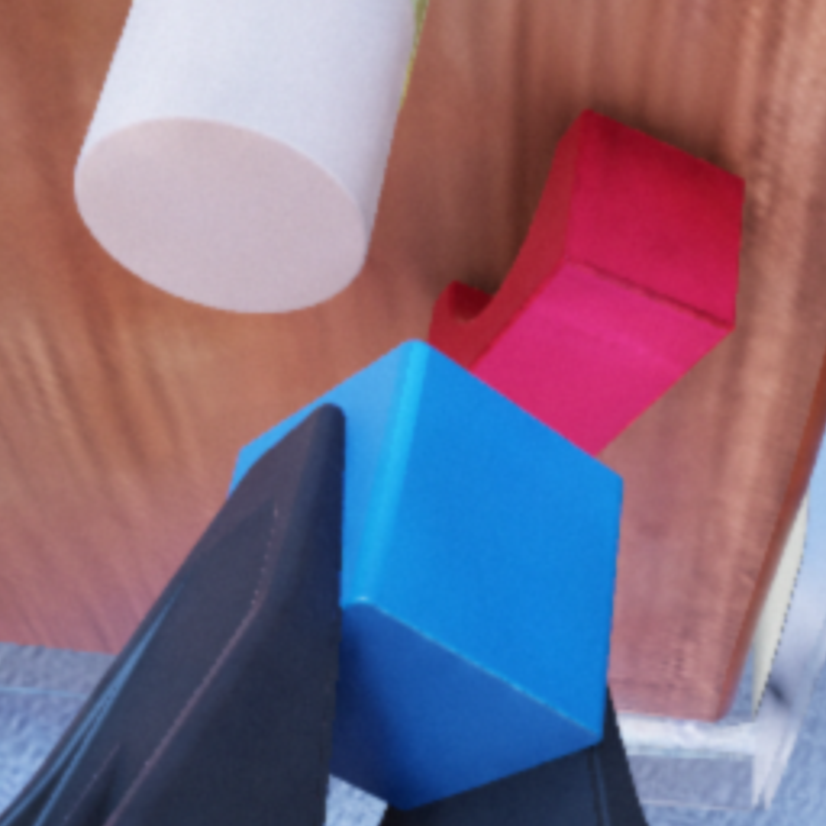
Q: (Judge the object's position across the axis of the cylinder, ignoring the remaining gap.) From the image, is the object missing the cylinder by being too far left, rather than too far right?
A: No
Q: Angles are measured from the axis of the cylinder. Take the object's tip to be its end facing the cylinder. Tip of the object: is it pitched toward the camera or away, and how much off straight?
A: Away, 5°
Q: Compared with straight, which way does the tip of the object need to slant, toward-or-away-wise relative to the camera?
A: Toward the camera
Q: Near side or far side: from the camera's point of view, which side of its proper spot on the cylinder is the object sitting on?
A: Far side
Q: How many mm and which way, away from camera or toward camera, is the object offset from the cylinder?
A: 14.8 mm away from the camera.
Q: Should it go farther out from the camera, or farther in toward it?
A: Farther in toward the camera, 14.8 mm.
